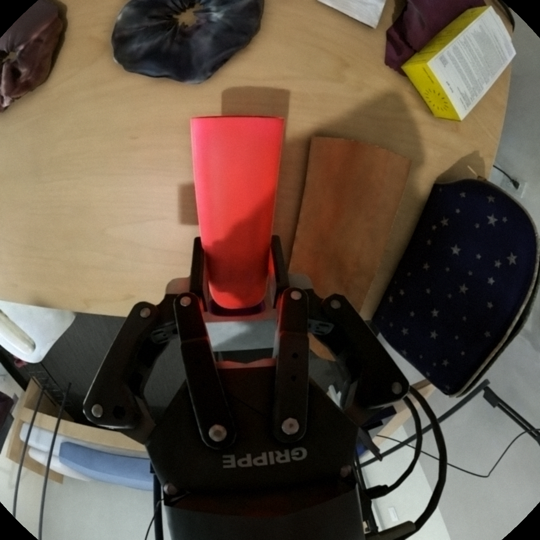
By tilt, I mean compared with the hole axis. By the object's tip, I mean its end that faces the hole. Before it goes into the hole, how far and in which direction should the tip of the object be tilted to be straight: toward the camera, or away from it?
4° toward the camera
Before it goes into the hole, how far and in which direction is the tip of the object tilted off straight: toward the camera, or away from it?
4° away from the camera
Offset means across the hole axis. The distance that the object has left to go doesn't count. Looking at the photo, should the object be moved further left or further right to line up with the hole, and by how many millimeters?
Further left, 2 mm
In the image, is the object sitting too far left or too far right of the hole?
Right
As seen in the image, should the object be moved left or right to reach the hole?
Left
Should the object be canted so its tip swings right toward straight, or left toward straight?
Left
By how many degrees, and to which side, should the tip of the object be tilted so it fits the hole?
2° to the left
